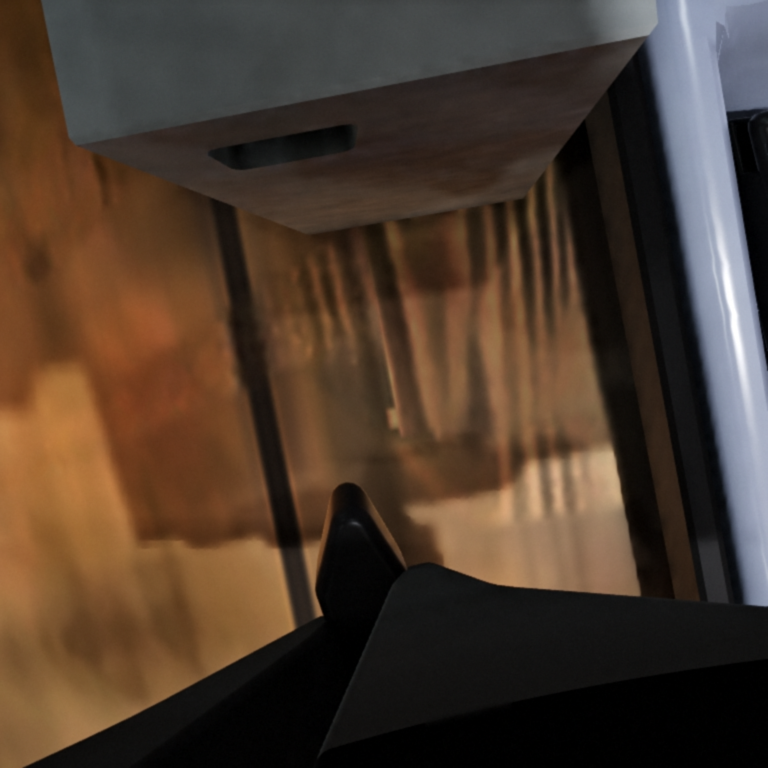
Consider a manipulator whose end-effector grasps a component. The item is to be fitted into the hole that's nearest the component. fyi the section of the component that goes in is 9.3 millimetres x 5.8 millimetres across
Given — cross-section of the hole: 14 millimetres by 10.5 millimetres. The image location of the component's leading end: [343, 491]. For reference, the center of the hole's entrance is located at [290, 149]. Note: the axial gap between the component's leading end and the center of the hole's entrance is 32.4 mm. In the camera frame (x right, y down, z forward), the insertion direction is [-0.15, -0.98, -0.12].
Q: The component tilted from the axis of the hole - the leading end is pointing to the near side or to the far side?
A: Near side
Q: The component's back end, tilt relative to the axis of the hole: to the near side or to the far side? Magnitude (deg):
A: Far side, 8°
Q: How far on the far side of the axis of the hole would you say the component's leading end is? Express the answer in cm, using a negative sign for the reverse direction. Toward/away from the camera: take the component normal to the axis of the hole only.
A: -0.4
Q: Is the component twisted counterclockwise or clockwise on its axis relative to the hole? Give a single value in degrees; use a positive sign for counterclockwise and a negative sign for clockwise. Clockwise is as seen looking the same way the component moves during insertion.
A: -4
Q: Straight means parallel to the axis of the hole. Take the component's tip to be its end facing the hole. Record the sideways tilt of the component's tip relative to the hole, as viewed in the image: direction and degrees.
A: Left, 3°
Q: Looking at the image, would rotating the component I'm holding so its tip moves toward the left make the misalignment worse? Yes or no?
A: Yes
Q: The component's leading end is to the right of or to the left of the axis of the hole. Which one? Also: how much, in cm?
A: 0.0 cm
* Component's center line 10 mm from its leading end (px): [365, 584]
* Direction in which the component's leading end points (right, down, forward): [-0.20, -0.95, -0.25]
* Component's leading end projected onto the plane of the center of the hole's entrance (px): [284, 138]
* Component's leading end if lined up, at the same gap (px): [345, 480]
